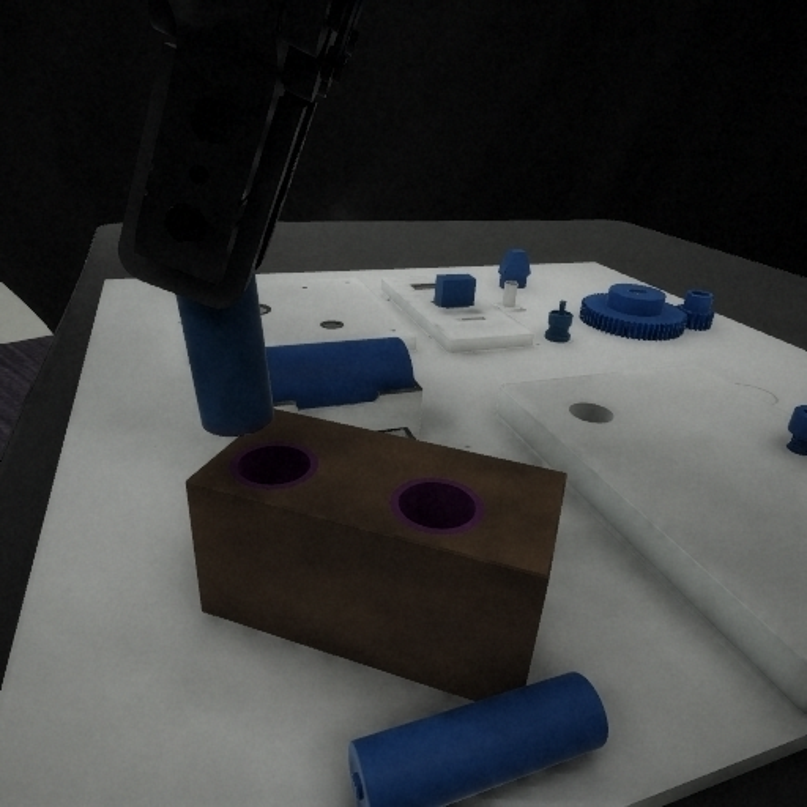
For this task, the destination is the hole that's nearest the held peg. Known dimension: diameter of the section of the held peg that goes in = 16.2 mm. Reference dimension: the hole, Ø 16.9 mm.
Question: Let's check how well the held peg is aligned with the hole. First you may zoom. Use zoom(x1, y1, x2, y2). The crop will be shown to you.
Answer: zoom(130, 300, 370, 540)
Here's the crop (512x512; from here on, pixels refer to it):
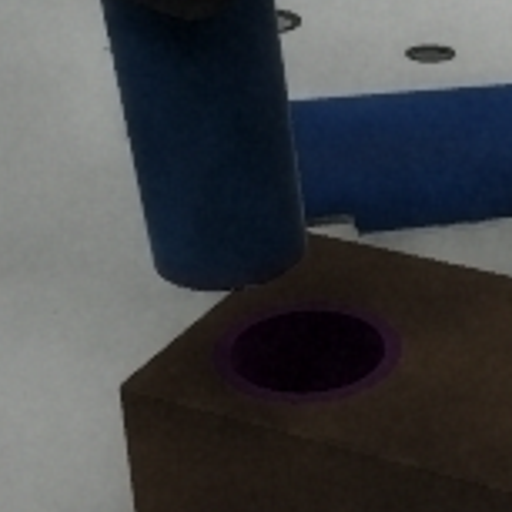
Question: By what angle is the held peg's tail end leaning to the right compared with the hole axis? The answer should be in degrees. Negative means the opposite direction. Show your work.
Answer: Lower end at (232, 255)
20 mm back along its center line: (204, 79)
If it were straight, that would be at (219, 78)
The difference has a component of 15.1 px to the left
At about 10.47 px/mm, that's 15.1 / 10.47 = 1.4 mm
Its tail end leans asin(1.4 / 20) = 4° that way, so its lower end points to the right
Answer: -4
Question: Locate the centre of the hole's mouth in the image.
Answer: (308, 349)
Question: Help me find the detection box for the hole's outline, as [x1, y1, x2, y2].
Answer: [229, 310, 385, 393]
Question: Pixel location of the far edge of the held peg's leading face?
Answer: (232, 221)
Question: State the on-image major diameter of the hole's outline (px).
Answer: 156
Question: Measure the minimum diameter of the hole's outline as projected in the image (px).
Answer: 82
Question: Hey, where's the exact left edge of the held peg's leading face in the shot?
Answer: (154, 265)
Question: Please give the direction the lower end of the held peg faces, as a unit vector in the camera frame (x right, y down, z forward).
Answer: [0.01, 0.88, 0.47]
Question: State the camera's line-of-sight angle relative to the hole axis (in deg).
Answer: 57
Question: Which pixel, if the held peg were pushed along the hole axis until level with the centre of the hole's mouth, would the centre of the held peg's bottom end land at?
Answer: (239, 348)
